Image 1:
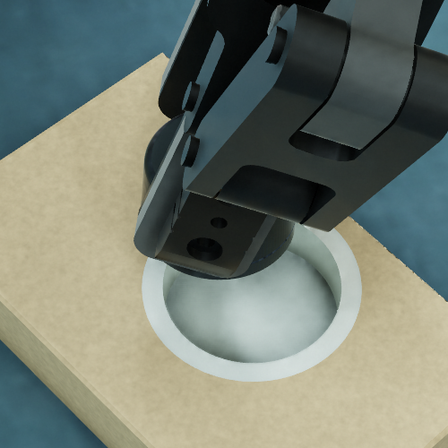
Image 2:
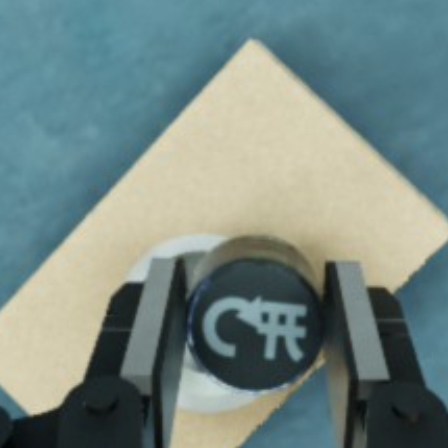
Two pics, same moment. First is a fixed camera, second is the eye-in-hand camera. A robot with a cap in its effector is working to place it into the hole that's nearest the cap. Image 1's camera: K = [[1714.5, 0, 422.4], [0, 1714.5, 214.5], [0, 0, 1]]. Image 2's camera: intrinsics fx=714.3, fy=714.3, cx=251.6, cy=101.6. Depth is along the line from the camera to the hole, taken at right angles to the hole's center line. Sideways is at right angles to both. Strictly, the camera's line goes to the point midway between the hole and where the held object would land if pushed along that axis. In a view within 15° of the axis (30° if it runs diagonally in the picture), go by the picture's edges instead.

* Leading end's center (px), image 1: [218, 221]
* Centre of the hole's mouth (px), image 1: [252, 285]
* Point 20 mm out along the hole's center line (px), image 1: [255, 228]
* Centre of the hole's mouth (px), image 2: [204, 323]
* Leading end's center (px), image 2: [255, 297]
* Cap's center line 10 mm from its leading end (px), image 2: [254, 313]
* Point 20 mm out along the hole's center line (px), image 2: [185, 358]
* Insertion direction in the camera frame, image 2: [0.13, -0.06, 0.99]
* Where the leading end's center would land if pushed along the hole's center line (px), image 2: [257, 293]
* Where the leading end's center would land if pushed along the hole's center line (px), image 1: [218, 229]

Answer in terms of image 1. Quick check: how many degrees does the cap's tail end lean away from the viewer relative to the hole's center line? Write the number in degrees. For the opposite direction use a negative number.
6

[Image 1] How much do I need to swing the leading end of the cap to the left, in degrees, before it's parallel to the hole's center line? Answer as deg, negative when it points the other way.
0

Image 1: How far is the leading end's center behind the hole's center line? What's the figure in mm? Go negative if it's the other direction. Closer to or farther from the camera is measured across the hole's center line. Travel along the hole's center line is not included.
13

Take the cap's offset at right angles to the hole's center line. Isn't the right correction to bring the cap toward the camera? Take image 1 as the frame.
Yes
